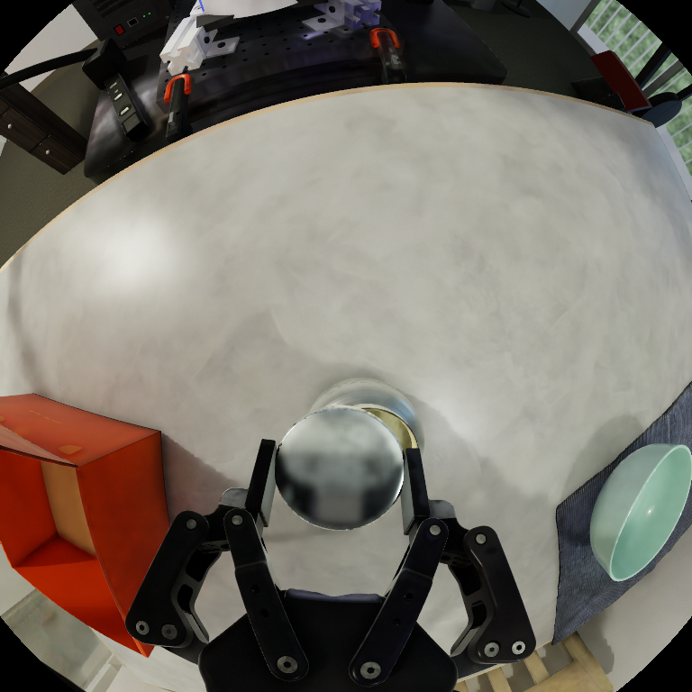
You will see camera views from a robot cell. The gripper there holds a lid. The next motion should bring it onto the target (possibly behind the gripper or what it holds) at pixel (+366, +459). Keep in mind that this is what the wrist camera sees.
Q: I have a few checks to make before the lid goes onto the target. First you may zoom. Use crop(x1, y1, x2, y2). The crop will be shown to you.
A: crop(200, 300, 510, 610)
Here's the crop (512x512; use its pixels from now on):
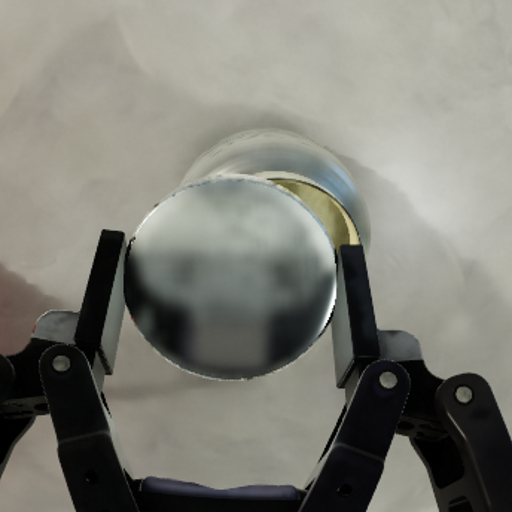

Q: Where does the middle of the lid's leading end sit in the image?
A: [231, 274]

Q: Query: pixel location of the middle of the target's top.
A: [275, 263]

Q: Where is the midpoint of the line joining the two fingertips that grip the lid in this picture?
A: [232, 246]

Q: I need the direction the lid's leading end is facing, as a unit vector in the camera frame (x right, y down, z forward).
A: [-0.01, 0.13, 0.99]

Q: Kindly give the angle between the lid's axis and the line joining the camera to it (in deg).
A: 15 degrees

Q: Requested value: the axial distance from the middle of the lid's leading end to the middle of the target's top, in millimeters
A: 11.2 mm

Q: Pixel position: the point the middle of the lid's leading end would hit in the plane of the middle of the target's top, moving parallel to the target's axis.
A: [231, 261]

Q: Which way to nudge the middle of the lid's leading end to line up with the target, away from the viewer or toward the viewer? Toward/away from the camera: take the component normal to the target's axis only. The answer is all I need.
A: away

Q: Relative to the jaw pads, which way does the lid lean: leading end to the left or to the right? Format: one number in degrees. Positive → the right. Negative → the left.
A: +1

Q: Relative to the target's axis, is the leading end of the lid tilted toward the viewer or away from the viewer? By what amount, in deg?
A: away, 7 degrees

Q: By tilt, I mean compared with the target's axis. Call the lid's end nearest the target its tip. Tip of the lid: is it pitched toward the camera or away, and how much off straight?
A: Away, 7°
